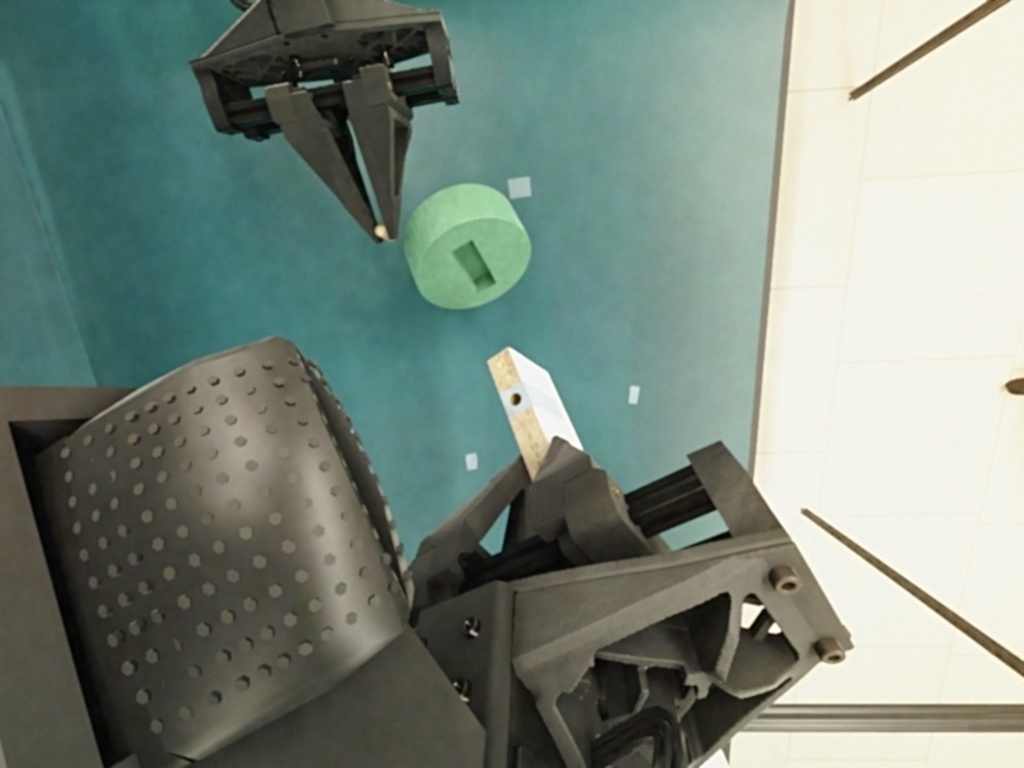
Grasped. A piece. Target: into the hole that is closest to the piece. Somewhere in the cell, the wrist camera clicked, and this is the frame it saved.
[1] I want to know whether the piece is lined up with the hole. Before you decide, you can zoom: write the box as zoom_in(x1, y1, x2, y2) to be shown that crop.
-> zoom_in(280, 180, 580, 480)
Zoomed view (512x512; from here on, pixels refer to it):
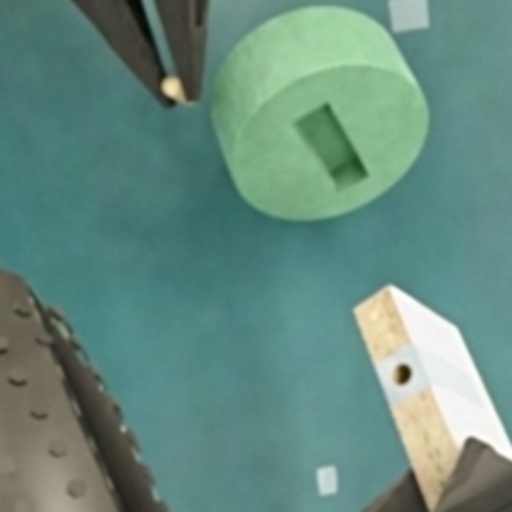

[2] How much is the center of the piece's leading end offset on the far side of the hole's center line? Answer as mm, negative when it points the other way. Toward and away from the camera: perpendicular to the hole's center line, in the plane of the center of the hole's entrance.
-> -1.7

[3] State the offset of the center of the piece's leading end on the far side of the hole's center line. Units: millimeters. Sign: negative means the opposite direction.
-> -1.7

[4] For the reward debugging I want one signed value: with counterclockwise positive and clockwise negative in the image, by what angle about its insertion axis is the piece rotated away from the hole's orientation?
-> 14°

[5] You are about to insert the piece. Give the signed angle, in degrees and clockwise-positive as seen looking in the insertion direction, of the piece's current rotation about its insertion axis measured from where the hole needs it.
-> -14°

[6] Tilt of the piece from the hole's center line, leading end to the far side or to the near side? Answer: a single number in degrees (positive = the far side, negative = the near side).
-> +4

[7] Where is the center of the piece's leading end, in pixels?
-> [409, 320]

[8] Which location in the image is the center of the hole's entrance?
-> [333, 151]

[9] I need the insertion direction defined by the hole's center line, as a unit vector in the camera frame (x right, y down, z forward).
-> [-0.37, -0.84, 0.39]

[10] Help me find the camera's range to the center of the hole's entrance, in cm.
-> 30.1 cm

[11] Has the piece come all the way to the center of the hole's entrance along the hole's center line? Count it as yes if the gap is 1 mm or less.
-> no

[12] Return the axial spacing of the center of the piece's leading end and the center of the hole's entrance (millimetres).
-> 92.5

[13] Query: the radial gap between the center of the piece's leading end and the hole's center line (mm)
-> 1.7
